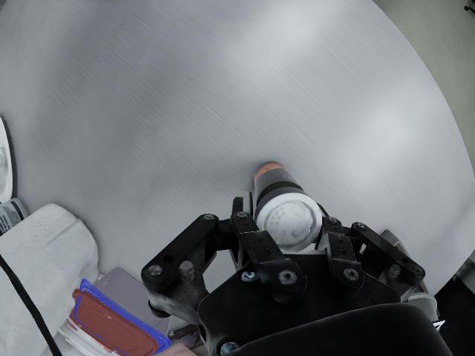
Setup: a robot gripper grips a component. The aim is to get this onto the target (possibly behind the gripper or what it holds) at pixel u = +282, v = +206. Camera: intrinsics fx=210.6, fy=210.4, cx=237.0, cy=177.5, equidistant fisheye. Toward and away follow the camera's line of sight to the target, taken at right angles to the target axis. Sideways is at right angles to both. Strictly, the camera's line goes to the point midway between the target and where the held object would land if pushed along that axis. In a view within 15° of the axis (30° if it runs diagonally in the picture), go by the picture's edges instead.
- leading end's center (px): [285, 217]
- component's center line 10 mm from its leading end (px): [288, 224]
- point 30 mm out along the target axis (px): [288, 224]
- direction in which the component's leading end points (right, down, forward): [0.01, -0.24, 0.97]
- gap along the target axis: 27.2 mm
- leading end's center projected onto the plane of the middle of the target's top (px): [280, 201]
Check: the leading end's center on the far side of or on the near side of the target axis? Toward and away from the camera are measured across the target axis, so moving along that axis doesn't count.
near side
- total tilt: 3°
